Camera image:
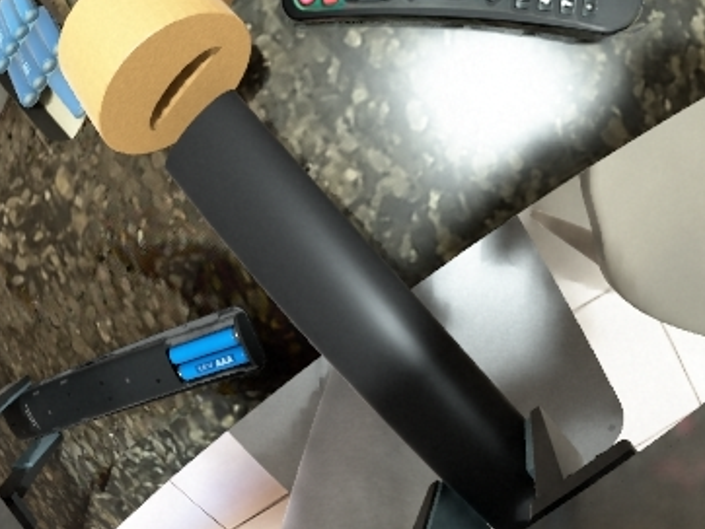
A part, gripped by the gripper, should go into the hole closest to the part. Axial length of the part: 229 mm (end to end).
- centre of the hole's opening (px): (178, 86)
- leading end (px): (192, 129)
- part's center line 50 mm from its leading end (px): (275, 228)
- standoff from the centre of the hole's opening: 17.9 mm
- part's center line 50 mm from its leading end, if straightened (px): (272, 227)
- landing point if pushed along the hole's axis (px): (169, 99)
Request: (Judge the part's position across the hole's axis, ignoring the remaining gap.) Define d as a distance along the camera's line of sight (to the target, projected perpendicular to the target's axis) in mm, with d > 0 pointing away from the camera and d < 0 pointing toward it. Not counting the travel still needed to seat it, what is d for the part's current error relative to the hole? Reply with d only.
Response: 2.8
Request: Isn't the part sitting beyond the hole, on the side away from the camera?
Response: Yes
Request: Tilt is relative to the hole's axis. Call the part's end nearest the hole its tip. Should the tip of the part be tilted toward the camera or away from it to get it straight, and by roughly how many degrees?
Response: Away from the camera, 4°
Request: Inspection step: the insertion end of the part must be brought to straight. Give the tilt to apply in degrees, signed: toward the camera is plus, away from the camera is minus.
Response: -4°
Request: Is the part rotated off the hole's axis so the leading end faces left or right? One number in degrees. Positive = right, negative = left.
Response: 0
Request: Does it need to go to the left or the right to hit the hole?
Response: right
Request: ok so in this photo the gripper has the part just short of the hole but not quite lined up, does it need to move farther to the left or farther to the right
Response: farther to the right
